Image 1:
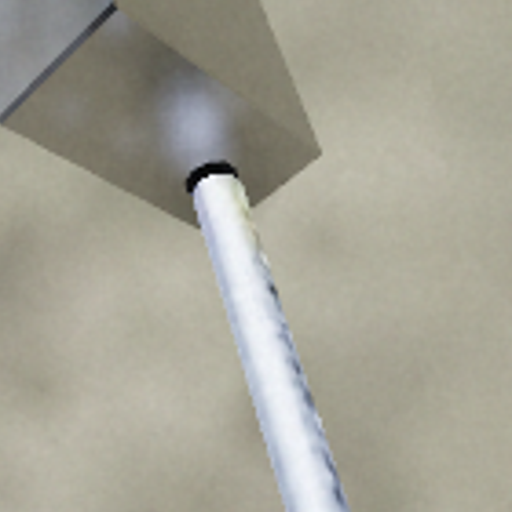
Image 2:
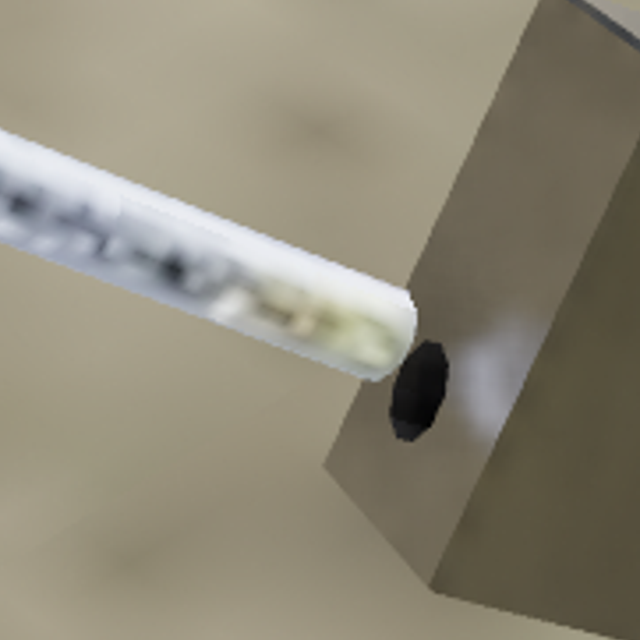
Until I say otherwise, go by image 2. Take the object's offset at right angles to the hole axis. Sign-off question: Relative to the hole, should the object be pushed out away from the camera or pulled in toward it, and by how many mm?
Out away from the camera, 3 mm

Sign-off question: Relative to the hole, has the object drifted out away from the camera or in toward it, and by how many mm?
In toward the camera, 3 mm

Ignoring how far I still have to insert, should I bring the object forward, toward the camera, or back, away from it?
I should bring it back.

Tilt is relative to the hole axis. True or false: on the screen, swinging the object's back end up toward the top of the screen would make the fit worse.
True

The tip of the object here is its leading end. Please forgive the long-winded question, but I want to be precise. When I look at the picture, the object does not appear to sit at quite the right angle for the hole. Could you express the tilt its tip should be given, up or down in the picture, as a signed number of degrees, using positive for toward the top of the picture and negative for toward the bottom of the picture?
+3°

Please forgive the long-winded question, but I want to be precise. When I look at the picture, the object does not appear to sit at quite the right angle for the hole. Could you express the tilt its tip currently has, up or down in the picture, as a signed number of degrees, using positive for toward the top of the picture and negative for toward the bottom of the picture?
-3°

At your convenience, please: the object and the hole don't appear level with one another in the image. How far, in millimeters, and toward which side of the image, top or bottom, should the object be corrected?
Toward the bottom, 3 mm

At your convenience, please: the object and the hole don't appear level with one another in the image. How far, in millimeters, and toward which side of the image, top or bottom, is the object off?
Toward the top, 3 mm

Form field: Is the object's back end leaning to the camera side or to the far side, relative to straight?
The back end leans 2° to the camera side.

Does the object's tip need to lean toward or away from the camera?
It needs to lean toward the camera.
